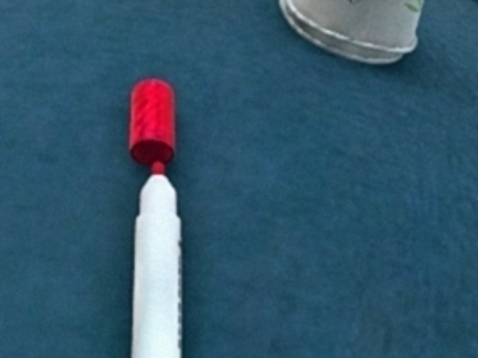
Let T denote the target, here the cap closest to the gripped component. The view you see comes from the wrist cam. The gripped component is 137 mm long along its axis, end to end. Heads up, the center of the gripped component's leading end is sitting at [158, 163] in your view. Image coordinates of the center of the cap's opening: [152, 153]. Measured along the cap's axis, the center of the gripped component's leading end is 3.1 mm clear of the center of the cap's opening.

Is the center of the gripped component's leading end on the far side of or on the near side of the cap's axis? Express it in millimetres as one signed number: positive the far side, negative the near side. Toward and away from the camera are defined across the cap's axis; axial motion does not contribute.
+1.5
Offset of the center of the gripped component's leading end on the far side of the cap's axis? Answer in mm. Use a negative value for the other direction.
+1.5
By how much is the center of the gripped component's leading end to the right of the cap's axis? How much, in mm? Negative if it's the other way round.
+2.1
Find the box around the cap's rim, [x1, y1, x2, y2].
[132, 141, 171, 165]
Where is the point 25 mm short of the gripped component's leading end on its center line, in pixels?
[158, 224]
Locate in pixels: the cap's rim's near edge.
[152, 141]
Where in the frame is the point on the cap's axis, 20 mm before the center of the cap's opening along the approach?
[151, 200]
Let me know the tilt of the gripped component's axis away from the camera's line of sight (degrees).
53
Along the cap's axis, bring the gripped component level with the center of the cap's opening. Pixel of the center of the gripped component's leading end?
[158, 156]
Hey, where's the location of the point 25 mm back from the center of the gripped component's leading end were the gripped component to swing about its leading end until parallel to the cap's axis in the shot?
[157, 224]
